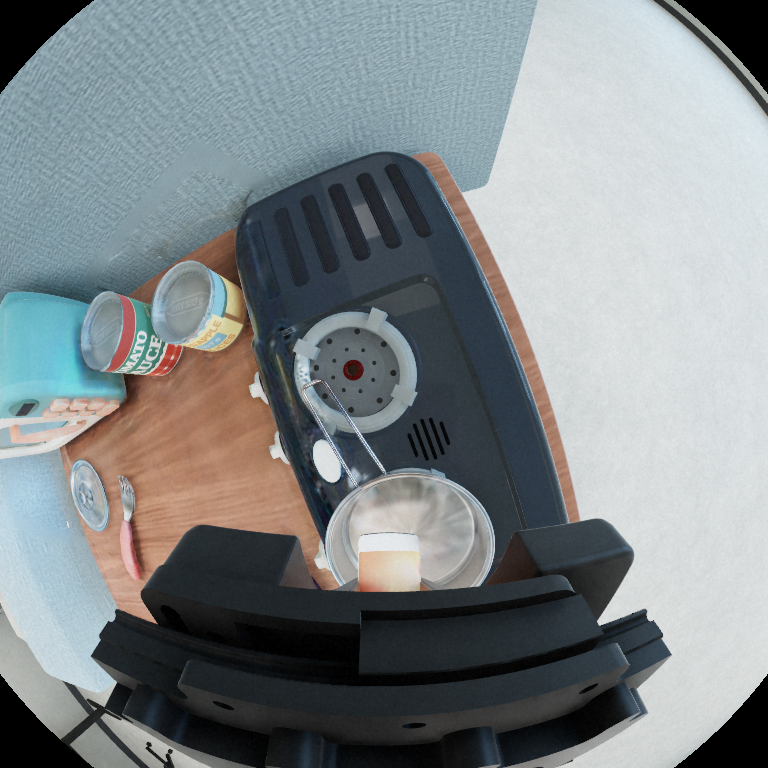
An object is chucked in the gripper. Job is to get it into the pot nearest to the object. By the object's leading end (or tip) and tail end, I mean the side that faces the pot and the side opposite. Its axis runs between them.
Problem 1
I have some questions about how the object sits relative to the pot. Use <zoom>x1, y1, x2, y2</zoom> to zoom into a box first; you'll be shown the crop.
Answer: <zoom>240, 320, 600, 680</zoom>
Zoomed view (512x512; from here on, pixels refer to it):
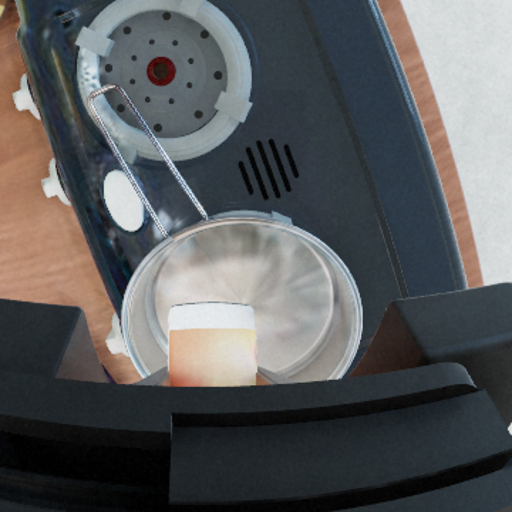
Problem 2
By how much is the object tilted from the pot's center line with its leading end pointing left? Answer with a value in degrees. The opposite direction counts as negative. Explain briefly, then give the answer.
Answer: Leading end at [210, 364]
10 mm back along its center line: [211, 382]
If it were straight, that would be at [207, 378]
The difference has a component of 4.0 px right
At about 2.98 px/mm, that's 4.0 / 2.98 = 1.3 mm
Its tail end leans asin(1.3 / 10) = 7° that way, so its leading end points left
Answer: 7
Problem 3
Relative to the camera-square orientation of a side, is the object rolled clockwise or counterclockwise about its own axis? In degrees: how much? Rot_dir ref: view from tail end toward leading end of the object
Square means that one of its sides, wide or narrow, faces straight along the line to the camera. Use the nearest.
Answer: clockwise, 2°
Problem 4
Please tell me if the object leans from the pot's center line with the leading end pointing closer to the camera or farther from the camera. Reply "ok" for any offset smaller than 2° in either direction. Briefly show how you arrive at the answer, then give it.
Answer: If it were straight, the object would be seen about 32° from end-on
It's seen about 42° from end-on
Its tail end leans 42 - 32 = 10° farther from the camera, so its leading end points closer to the camera
Answer: closer
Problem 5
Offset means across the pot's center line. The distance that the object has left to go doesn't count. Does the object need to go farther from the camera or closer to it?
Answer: Closer to the camera, by 1.7 mm.
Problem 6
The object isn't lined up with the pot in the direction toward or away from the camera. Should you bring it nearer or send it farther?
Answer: Nearer
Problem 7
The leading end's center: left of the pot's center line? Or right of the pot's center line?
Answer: left
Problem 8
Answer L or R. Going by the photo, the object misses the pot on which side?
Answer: L
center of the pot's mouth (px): [241, 333]
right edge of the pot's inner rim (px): [354, 339]
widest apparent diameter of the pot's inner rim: 226 px
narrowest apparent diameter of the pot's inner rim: 194 px
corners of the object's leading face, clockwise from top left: [168, 300], [252, 299], [244, 414], [174, 415]
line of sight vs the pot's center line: 28°
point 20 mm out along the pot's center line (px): [240, 357]
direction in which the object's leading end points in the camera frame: [-0.02, -0.16, 0.99]
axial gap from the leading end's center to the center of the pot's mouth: 24.3 mm
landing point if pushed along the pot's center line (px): [215, 333]
